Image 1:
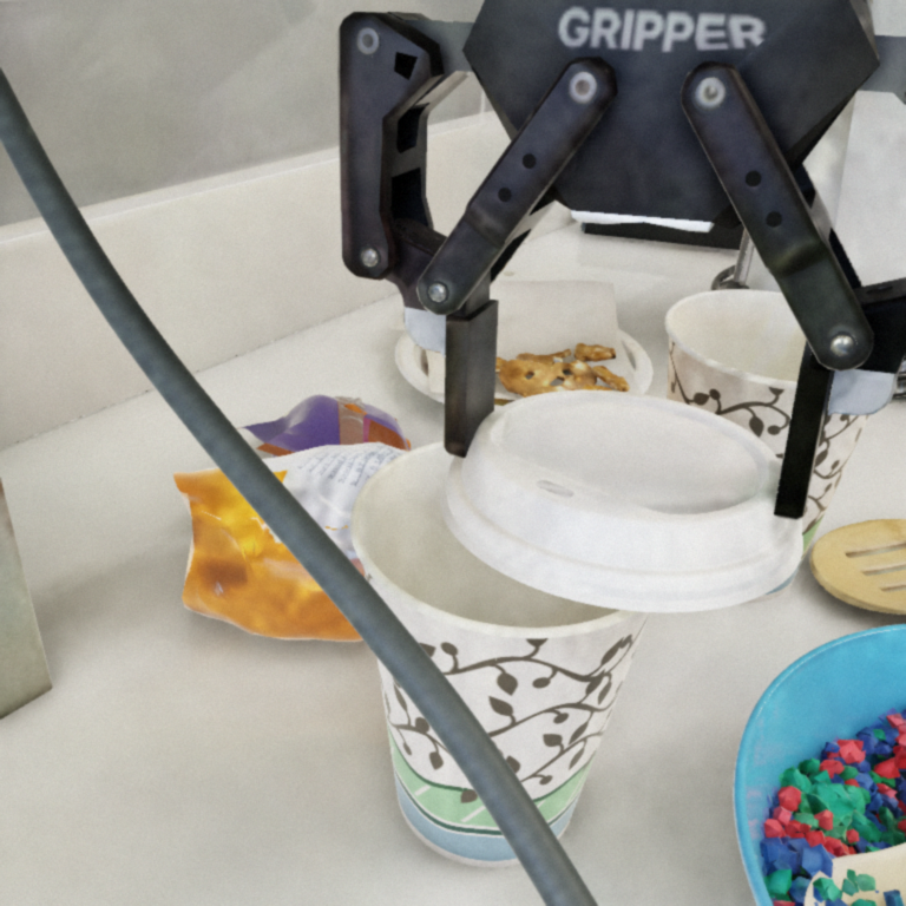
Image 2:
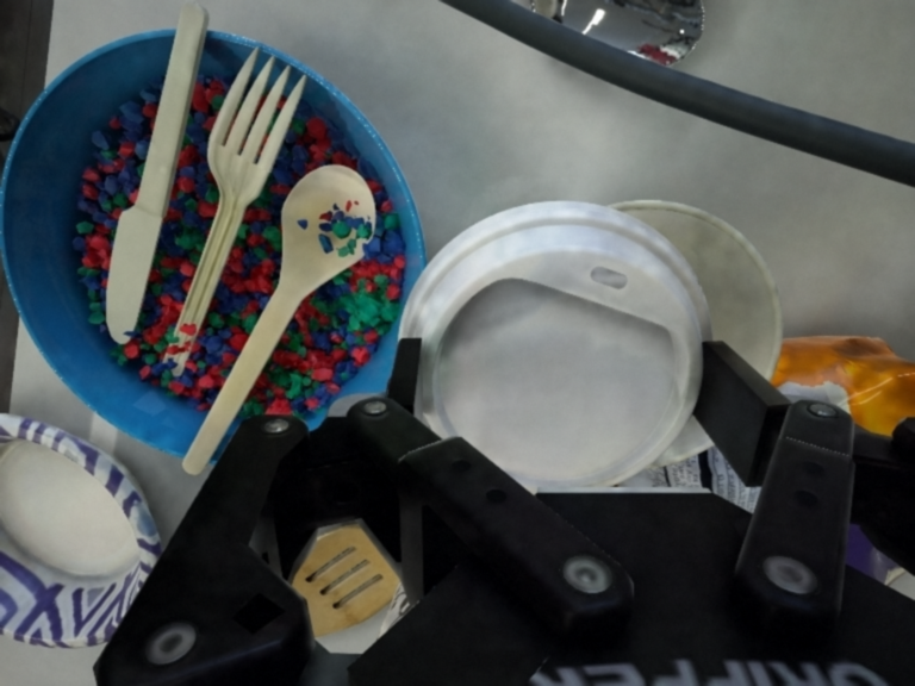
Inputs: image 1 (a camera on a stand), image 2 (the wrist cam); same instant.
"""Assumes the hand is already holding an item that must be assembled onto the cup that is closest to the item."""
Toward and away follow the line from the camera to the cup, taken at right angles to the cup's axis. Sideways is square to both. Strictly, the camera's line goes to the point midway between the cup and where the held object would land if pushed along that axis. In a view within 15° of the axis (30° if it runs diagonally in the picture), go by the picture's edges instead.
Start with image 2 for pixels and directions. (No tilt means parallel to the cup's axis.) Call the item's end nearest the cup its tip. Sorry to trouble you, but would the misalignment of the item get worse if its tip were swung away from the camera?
No

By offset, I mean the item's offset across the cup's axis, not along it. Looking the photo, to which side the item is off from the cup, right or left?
Left

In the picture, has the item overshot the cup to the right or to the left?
It has overshot to the left.

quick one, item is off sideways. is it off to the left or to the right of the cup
to the left
